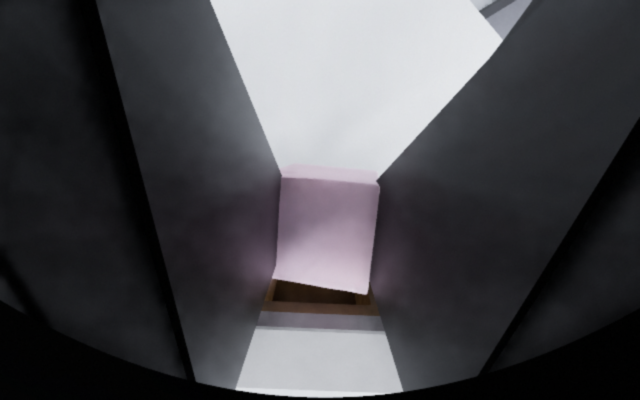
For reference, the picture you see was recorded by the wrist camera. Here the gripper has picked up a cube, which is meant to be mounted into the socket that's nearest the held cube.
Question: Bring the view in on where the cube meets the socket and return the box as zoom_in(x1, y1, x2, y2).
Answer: zoom_in(170, 130, 420, 380)
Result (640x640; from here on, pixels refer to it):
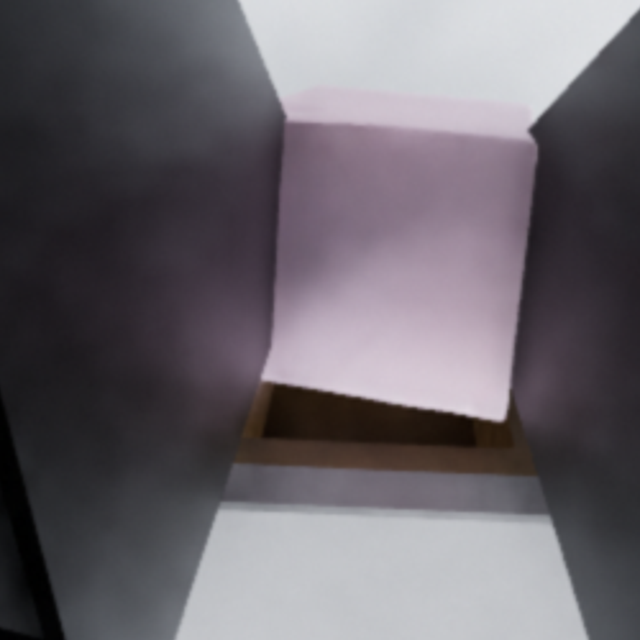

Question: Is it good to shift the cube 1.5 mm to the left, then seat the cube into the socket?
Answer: Not yet. Tilt the cube's back end 8.6° toward the viewer, pivoting on its leading end. Turn it 10.7° anticlockwise, as seen from its back end. Then make that move, and push it straight in.

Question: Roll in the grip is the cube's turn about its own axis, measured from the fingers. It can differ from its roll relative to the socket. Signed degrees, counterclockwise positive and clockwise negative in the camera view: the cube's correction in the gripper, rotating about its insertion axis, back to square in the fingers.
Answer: 10.8°

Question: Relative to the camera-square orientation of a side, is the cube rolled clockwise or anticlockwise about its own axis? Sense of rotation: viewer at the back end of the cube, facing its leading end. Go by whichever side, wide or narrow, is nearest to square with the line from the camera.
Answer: clockwise
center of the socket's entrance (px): (376, 353)
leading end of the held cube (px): (387, 336)
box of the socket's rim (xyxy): [229, 284, 517, 449]
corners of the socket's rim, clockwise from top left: (274, 284), (479, 294), (517, 449), (229, 436)
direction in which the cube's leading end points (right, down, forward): [-0.07, 0.96, 0.25]
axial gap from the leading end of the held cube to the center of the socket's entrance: 3.5 mm
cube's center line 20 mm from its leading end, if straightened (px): (396, 215)
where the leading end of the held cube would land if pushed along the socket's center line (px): (386, 356)
